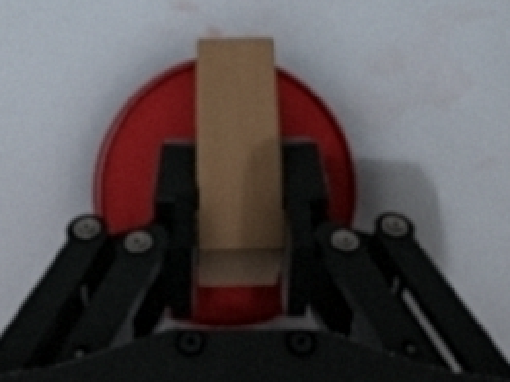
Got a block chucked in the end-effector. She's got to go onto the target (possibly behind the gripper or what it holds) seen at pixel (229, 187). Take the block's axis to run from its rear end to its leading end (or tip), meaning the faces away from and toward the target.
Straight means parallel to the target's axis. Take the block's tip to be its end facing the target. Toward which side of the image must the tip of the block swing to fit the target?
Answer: Left
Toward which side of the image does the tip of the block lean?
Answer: Right
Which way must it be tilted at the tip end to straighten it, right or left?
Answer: left
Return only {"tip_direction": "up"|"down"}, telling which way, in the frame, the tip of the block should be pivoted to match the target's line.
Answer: {"tip_direction": "up"}
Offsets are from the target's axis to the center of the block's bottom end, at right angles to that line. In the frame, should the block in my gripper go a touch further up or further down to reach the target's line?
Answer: down
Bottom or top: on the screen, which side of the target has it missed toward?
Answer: top
